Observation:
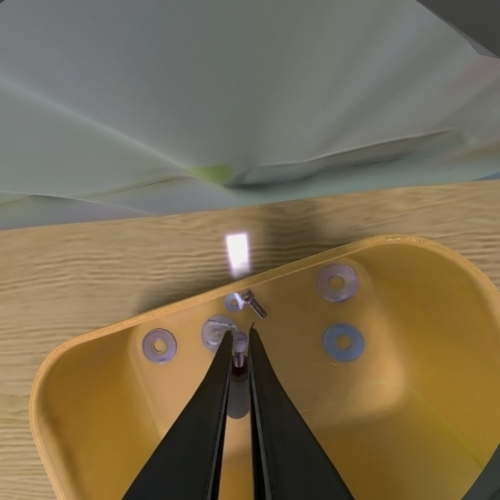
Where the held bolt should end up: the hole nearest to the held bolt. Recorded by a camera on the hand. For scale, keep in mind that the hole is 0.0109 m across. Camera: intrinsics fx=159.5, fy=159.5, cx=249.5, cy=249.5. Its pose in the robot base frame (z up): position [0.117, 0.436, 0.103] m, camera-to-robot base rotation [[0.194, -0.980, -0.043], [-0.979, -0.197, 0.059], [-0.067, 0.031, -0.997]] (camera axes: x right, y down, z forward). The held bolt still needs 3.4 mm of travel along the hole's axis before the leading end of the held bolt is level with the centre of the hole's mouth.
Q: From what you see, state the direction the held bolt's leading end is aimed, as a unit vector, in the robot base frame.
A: [-0.94, -0.11, -0.33]

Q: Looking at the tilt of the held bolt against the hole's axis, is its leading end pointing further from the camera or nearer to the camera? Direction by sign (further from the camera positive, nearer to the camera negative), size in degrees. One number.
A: 8

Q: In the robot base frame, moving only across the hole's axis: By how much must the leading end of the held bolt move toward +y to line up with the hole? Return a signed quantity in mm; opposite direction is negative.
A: 0.1

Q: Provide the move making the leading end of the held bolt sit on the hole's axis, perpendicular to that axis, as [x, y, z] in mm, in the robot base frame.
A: [0.0, 0.1, 0.0]

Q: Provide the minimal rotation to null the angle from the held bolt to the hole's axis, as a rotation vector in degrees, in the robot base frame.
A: [-1, 7, 1]
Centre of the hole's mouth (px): [238, 367]
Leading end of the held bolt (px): [238, 363]
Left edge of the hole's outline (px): [229, 367]
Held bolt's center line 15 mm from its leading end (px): [239, 346]
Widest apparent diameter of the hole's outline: 17 px
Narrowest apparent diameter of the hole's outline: 16 px
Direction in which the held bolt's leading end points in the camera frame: [-0.05, 0.93, 0.36]
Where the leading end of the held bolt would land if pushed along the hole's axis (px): [238, 367]
